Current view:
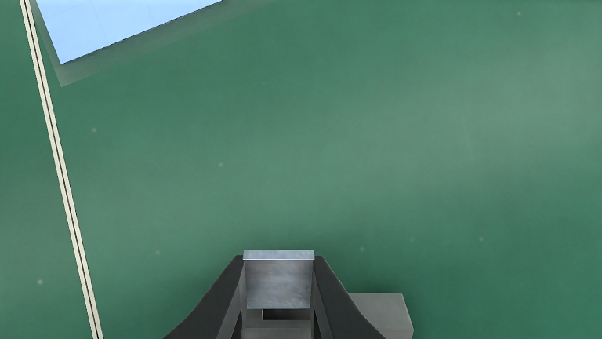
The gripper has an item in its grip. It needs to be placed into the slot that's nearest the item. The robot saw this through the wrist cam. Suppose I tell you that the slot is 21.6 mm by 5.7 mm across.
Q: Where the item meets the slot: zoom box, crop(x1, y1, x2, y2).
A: crop(190, 179, 350, 339)
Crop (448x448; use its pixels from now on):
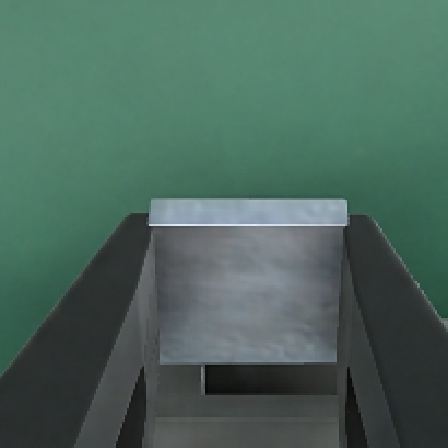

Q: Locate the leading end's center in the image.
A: (249, 349)

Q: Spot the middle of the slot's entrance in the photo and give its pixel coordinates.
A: (296, 374)

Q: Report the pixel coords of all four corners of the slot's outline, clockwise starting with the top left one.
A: (203, 354), (388, 355), (392, 395), (199, 394)

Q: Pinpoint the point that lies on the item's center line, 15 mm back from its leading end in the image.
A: (248, 247)

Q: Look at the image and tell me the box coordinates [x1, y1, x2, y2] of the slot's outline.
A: [199, 354, 392, 395]

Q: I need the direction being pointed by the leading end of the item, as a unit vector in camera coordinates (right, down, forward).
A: [-0.03, 0.86, 0.50]

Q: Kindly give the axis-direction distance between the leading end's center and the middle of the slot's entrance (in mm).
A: 7.0 mm

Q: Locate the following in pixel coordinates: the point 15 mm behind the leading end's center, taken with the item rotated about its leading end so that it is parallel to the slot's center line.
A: (247, 243)

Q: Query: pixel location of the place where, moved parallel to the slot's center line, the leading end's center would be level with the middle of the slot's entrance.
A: (249, 394)

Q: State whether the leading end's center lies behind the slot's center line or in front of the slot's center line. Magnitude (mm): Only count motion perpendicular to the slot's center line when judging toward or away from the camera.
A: in front, 2.7 mm

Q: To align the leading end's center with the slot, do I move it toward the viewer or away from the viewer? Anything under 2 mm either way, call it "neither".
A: away

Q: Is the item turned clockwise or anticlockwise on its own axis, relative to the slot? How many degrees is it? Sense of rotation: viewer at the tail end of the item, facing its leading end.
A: anticlockwise, 1°

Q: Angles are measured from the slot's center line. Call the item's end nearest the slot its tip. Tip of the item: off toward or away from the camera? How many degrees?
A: Away, 2°

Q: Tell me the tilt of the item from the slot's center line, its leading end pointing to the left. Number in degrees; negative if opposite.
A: 0
